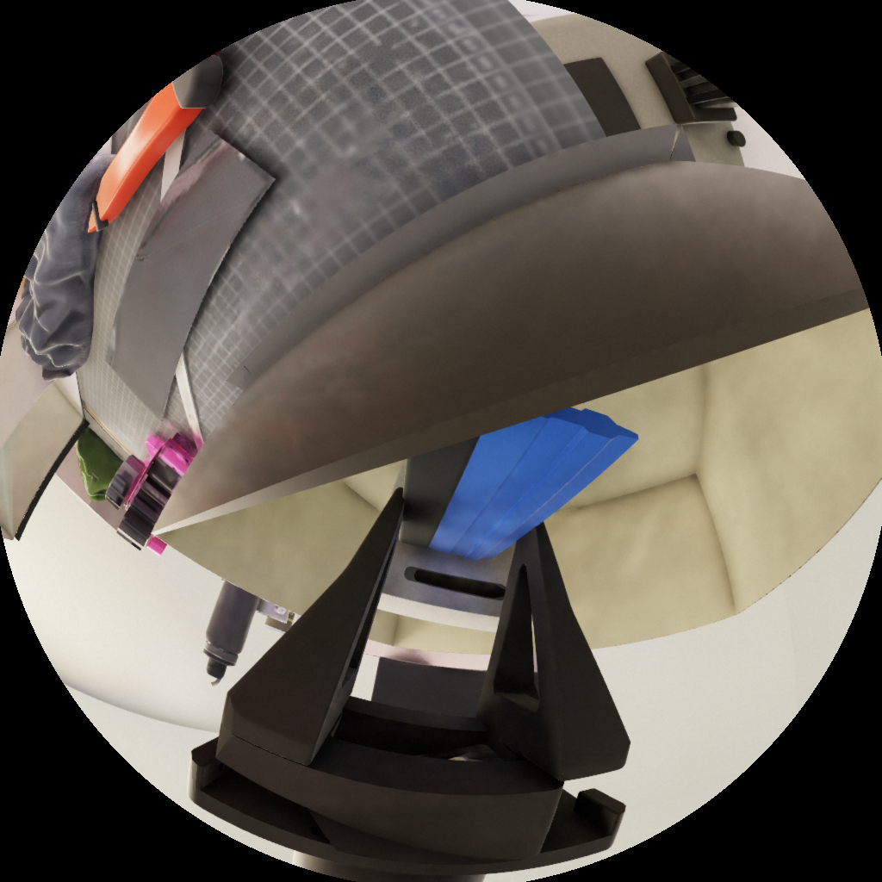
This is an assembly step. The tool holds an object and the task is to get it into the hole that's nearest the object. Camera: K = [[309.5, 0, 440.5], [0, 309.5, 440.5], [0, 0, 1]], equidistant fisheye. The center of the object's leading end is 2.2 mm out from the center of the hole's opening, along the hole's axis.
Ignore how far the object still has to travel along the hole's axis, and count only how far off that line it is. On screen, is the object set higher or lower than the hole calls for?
higher
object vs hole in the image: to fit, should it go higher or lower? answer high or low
low
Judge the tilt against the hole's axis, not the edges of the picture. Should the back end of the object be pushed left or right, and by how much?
Right, 5°
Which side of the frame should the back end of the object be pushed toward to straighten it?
Right
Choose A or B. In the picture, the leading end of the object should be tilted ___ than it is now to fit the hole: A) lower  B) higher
A
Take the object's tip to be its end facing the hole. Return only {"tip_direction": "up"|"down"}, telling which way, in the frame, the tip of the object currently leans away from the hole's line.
{"tip_direction": "up"}
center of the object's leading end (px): (445, 548)
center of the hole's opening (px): (463, 585)
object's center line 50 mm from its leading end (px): (473, 509)
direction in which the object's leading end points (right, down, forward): [-0.15, 0.54, 0.83]
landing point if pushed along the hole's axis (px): (444, 549)
